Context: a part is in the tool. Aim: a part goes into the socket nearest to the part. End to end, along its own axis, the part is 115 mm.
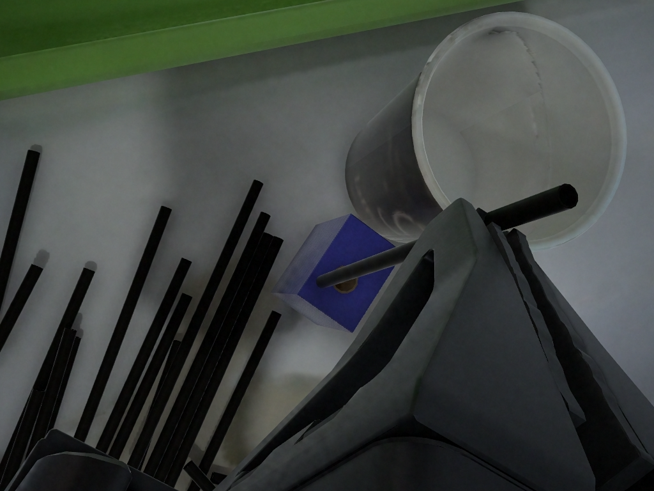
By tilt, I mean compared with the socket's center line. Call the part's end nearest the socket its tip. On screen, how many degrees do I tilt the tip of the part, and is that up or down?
7°, up

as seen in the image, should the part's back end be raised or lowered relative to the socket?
it should be lowered.

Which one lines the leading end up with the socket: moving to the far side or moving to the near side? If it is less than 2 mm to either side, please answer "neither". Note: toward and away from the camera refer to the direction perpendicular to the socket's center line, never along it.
far side

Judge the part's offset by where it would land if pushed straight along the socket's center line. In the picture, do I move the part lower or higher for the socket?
Move it higher in the picture.

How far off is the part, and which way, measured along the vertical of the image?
1 mm toward the bottom

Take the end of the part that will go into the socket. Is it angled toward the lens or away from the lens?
Toward the lens

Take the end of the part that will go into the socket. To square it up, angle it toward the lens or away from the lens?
Away from the lens

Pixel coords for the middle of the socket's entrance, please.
(344, 279)

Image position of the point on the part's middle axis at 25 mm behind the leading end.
(352, 271)

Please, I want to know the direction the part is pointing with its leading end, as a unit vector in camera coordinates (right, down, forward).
[-0.36, 0.17, 0.92]

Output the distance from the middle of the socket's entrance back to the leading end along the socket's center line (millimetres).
2

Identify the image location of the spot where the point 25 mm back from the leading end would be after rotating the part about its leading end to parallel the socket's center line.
(345, 281)

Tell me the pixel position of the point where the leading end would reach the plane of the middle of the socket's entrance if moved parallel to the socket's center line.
(320, 281)
